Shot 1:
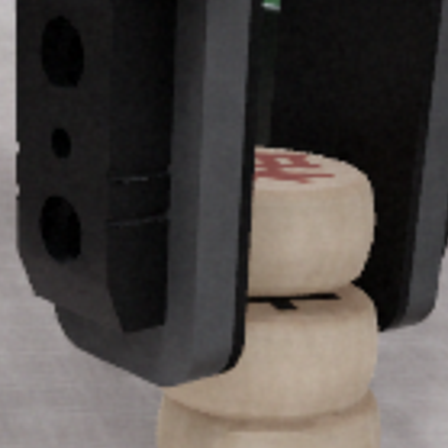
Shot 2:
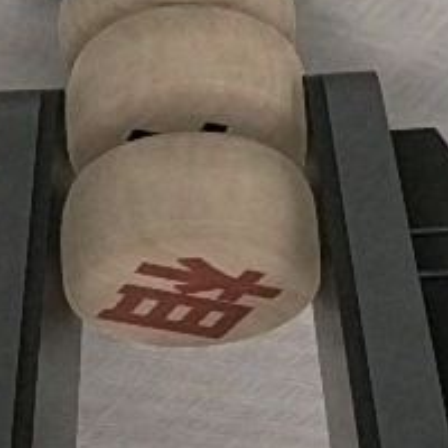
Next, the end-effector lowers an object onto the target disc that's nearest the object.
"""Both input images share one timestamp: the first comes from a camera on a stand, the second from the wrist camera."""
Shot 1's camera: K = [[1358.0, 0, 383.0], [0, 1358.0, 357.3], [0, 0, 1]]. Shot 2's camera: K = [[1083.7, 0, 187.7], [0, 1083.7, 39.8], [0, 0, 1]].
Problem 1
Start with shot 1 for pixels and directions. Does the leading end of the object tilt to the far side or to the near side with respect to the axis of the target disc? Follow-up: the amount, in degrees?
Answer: Far side, 1 degree
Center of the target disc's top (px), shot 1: (267, 290)
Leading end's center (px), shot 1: (255, 265)
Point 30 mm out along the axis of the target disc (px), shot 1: (283, 1)
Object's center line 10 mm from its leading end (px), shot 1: (261, 174)
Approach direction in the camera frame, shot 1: [-0.08, 0.94, 0.32]
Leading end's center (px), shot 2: (188, 195)
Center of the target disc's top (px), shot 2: (190, 162)
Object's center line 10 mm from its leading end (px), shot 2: (192, 289)
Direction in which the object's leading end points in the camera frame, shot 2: [-0.04, -0.76, 0.64]
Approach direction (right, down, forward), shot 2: [-0.04, -0.78, 0.63]
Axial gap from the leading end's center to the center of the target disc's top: 2.1 mm
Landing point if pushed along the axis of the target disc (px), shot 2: (187, 176)
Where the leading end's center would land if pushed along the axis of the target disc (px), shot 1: (254, 284)
